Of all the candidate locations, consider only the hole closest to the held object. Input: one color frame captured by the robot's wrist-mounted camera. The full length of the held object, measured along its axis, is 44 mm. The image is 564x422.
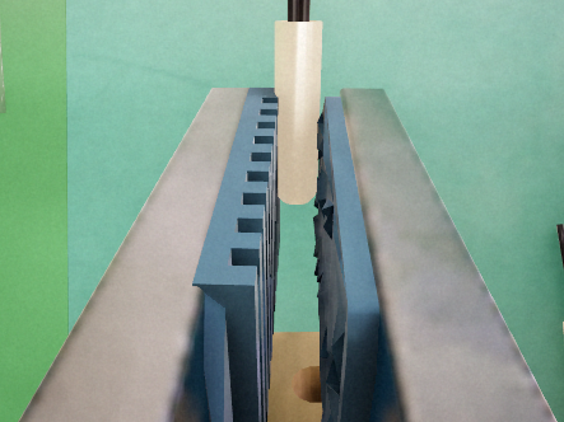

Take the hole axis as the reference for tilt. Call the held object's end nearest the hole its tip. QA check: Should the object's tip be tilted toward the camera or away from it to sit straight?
The tip should be tilted 3° away from the camera.
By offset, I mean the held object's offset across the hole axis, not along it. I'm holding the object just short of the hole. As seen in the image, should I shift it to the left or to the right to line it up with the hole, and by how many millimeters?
To the right, 2 mm
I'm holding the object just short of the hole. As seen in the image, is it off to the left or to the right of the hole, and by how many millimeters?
To the left, 2 mm
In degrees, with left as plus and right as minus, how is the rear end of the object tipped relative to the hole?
-3°
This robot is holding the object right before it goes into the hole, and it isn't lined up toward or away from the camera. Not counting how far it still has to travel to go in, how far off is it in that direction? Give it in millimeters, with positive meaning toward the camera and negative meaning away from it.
-6 mm
